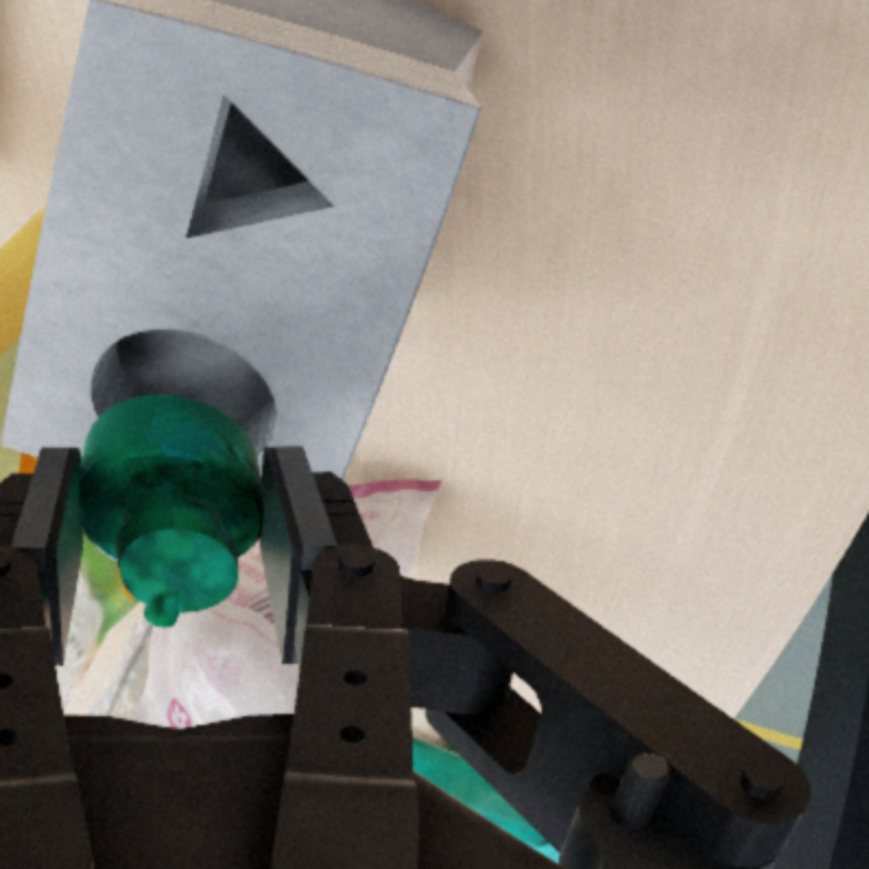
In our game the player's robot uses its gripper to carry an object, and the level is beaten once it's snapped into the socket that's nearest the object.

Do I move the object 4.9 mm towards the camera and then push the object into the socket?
No. Swing the object's back end 12 degrees left and 6 degrees away from the camera, pivoting on its leading end. Then make that move, and slide it straight in.

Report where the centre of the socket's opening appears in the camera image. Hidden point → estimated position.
[182, 404]

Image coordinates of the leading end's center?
[171, 460]

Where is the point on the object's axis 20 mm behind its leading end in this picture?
[174, 517]

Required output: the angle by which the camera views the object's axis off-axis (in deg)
31 degrees

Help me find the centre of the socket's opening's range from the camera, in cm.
19.2 cm

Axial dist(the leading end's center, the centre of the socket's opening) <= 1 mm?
No

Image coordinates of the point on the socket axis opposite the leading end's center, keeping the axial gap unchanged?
[170, 439]

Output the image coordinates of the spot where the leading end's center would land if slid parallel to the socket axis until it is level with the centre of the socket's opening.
[183, 425]
